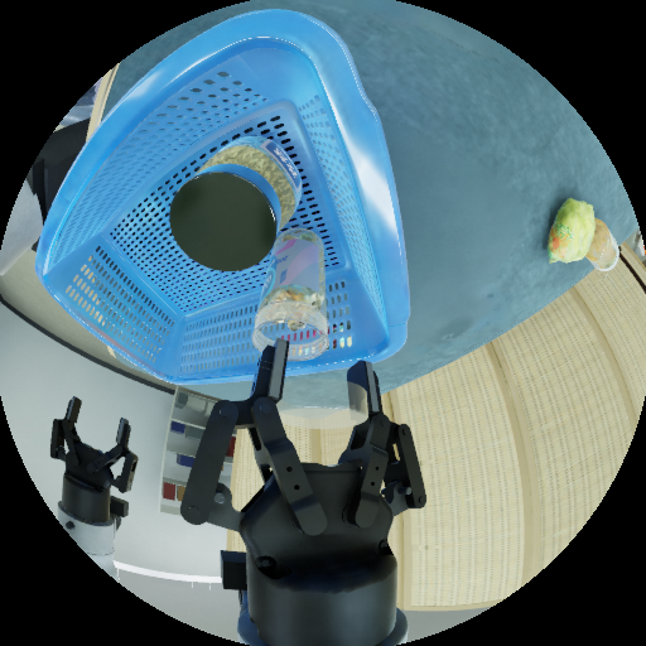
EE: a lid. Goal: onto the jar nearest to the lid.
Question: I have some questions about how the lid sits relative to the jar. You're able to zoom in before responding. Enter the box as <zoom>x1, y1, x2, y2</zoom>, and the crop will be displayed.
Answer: <zoom>180, 250, 420, 490</zoom>
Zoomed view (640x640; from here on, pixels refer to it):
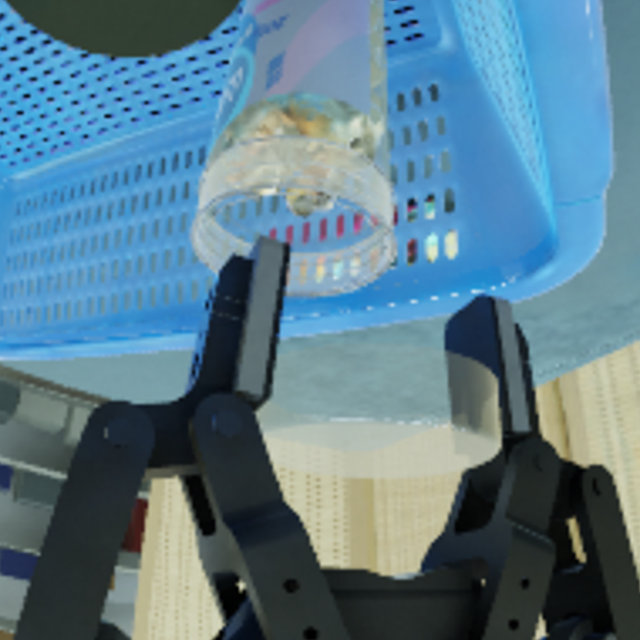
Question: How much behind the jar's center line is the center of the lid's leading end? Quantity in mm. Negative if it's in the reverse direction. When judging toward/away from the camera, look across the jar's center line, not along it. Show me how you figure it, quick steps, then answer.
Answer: Leading end at [374, 391], jar at [292, 250]
Gap along the axis ≈ 40.4 mm
Pushed straight on, it lands at [372, 241]
Its miss has a component of 11.8 px toward the viewer
Scale that way ≈ 2.07 px/mm
Offset = 11.8 / 2.07 = 5.7 mm
So: -5.7
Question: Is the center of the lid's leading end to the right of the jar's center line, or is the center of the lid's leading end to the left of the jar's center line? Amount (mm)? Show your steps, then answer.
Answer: Leading end at [374, 391], jar at [292, 250]
Gap along the axis ≈ 40.4 mm
Pushed straight on, it lands at [372, 241]
Its miss has a component of 79.9 px to the right
Scale that way ≈ 3.85 px/mm
Offset = 79.9 / 3.85 = 20.8 mm
So: Right, 20.8 mm
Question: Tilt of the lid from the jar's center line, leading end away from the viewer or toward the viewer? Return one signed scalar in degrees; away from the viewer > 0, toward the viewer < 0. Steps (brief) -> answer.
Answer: If it were straight, the lid would be seen about 71° from end-on
It's seen about 71° from end-on
Its back end leans 71 - 71 = 0°
So: 0
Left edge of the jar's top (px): [190, 245]
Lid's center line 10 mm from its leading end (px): [373, 433]
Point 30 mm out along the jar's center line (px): [285, 355]
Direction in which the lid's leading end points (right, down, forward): [0.02, -0.79, 0.61]
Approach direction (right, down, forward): [-0.02, -0.80, 0.61]
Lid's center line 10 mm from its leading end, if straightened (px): [375, 434]
